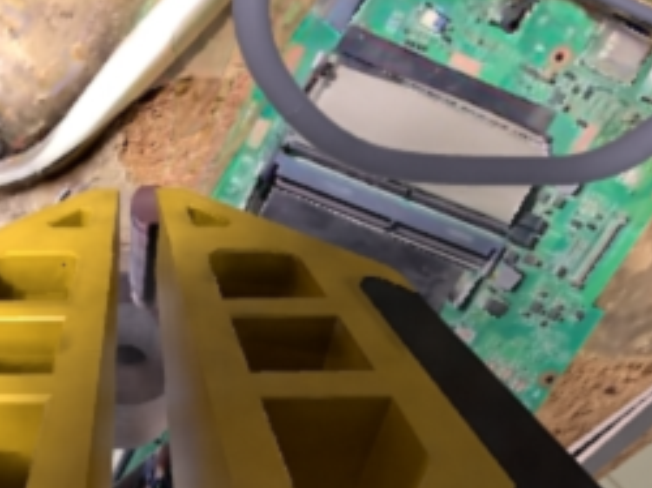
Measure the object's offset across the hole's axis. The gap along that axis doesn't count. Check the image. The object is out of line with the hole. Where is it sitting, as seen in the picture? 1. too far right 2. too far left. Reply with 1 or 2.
1
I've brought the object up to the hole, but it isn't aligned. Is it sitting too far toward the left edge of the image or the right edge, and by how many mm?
The right edge, 3 mm
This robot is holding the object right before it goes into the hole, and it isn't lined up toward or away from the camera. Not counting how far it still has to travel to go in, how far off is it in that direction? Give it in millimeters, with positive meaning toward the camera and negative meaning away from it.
-3 mm
